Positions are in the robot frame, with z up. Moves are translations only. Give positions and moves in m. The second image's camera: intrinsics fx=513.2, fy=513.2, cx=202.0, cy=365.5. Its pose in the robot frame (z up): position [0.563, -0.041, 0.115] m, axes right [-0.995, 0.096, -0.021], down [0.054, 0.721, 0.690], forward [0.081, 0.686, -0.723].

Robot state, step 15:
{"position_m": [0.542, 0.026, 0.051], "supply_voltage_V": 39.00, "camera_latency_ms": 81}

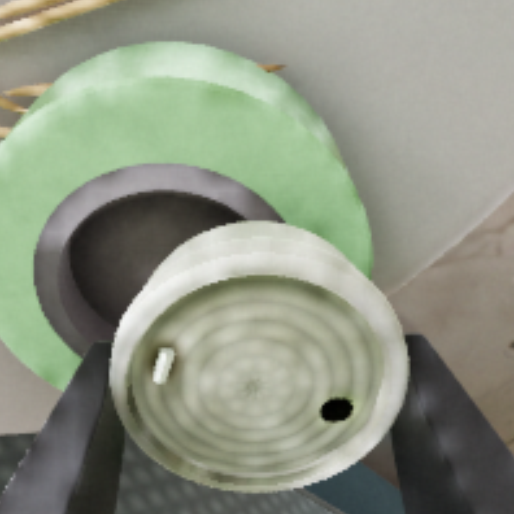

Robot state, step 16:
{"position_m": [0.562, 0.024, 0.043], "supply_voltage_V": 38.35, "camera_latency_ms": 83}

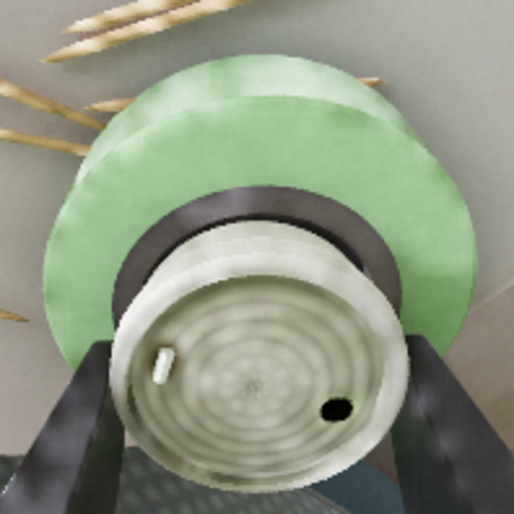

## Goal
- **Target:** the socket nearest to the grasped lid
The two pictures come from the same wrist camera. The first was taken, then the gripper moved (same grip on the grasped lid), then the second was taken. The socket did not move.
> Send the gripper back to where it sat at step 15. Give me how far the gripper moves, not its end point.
[-0.020, 0.002, 0.008]
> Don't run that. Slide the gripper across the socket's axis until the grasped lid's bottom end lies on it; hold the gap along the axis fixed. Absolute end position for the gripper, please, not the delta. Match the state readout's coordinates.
[0.561, 0.028, 0.043]
